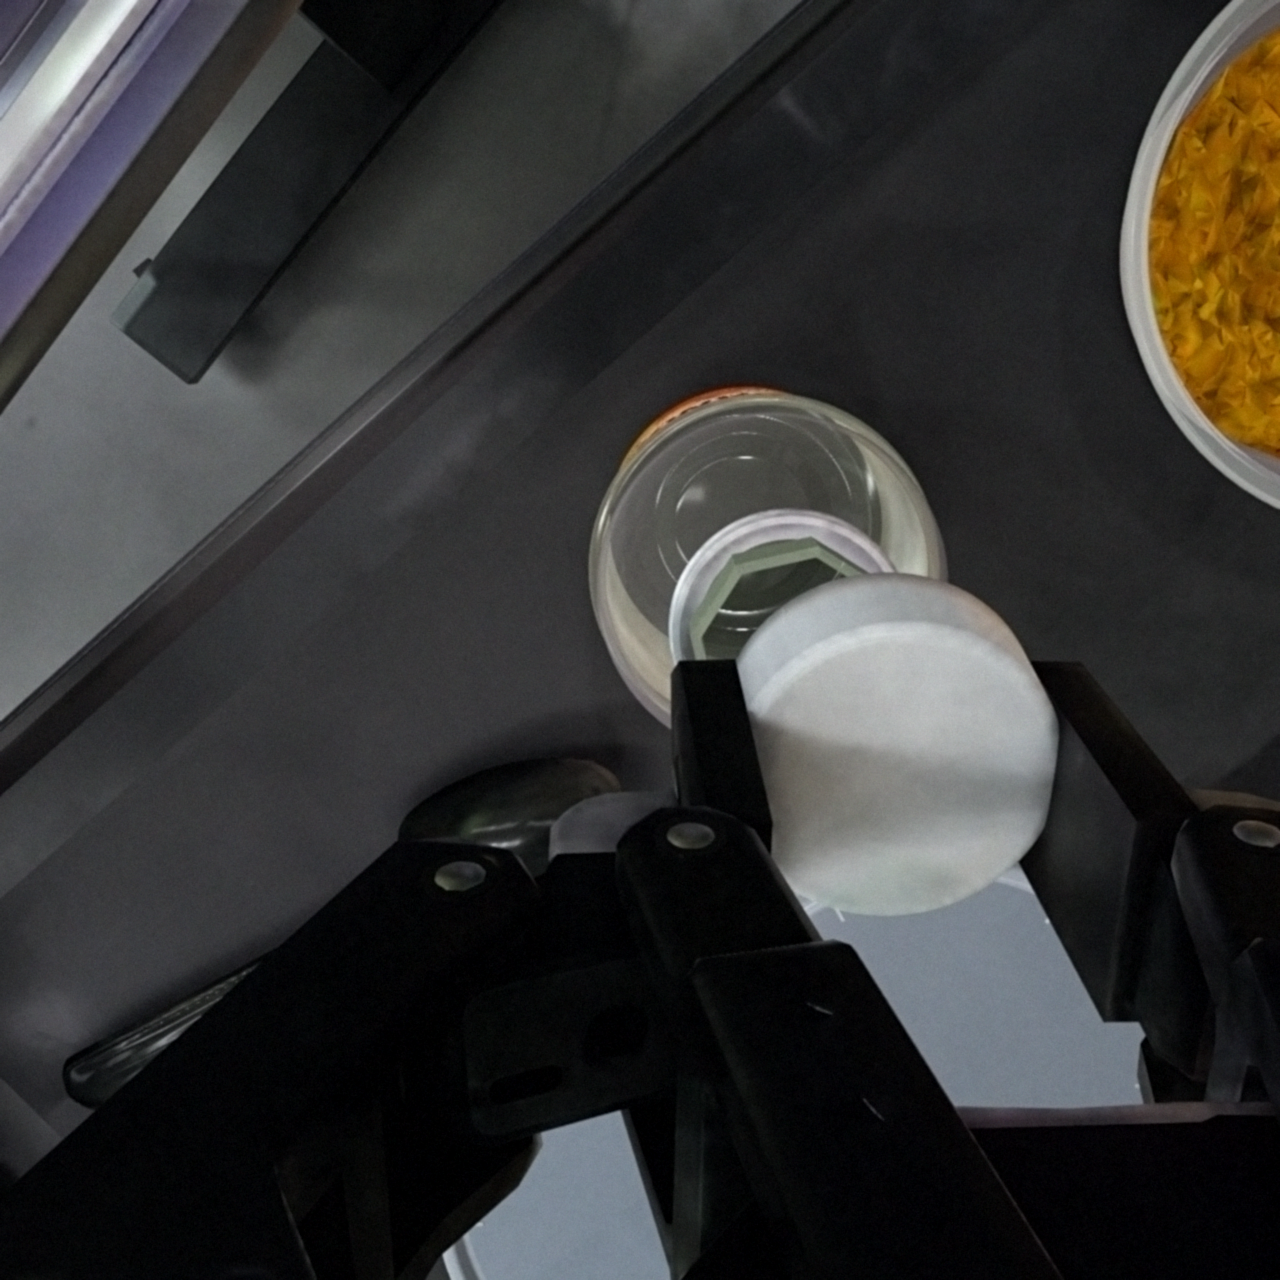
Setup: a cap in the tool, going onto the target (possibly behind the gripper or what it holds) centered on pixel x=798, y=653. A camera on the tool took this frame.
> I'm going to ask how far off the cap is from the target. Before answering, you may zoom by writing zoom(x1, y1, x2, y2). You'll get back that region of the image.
zoom(600, 420, 1100, 920)
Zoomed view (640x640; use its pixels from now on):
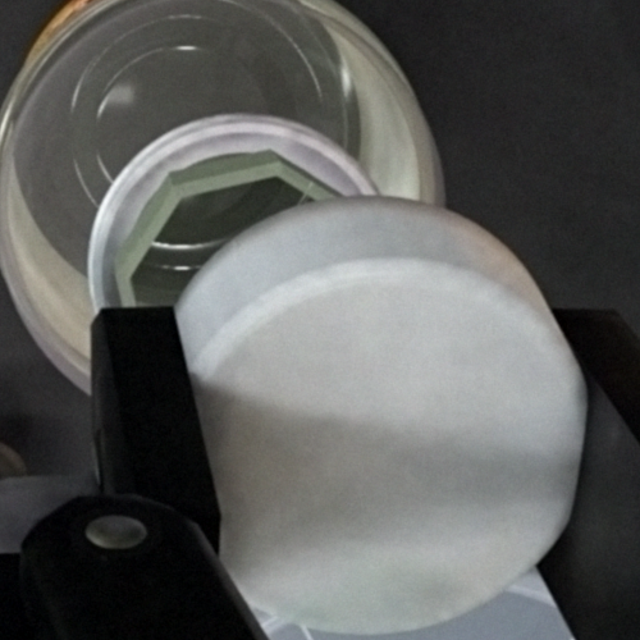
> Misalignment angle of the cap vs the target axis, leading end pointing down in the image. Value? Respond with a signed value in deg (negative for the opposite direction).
-12
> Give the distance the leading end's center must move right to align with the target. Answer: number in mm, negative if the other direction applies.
-5
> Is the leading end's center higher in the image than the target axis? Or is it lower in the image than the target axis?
higher
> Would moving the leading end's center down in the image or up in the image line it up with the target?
down
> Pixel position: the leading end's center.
[354, 380]
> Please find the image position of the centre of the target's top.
[253, 299]
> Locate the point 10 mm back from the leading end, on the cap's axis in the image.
[373, 436]
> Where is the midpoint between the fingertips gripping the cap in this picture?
[344, 403]
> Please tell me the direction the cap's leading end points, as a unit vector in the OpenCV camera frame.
[-0.01, -0.40, 0.92]
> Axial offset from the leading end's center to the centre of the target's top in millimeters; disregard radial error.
Can't tell exactly when looking along the axis: about 22 to 43 mm. A side view would settle it.
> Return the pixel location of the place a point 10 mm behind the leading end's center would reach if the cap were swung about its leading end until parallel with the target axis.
[372, 411]
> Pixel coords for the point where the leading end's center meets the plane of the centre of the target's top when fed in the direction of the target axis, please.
[304, 293]
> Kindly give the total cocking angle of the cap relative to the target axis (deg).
12°
